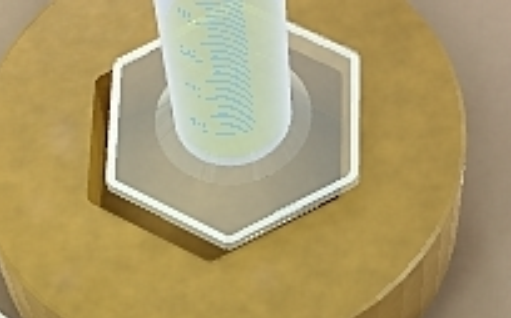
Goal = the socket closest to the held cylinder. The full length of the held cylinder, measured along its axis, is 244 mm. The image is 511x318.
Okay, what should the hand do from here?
Shift the held cylinder 5.4 mm left. Then guide it straight in.
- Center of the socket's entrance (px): (215, 135)
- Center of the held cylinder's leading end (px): (233, 125)
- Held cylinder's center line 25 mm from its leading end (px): (227, 71)
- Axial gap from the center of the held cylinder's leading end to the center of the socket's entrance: 4.7 mm
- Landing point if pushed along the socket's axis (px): (234, 134)
